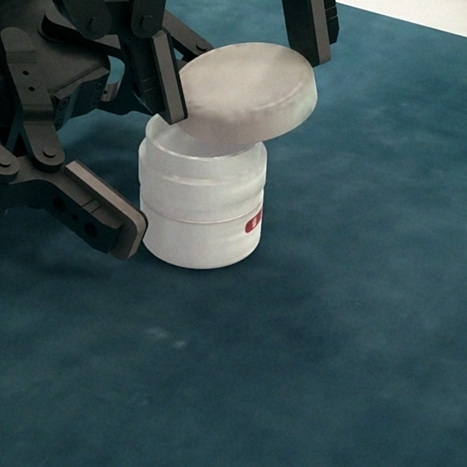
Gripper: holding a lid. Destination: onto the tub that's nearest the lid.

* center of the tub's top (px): (203, 130)
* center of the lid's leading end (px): (245, 104)
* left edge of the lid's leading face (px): (173, 111)
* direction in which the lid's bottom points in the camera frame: [0.13, 0.78, 0.61]
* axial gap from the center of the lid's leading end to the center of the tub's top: 8 mm
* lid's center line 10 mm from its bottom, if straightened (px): (246, 80)
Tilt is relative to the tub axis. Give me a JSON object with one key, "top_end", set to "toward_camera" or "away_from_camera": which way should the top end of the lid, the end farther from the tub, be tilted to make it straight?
{"top_end": "away_from_camera"}
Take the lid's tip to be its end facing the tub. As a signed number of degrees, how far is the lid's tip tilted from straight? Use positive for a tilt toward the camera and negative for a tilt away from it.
-4°
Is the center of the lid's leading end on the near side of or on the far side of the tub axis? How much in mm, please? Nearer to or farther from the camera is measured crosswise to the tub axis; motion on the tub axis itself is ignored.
8 mm to the far side
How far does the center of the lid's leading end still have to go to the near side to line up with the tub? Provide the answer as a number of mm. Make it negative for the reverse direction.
8
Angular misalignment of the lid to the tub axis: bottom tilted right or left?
right
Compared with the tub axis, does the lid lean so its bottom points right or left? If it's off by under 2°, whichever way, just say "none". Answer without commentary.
right
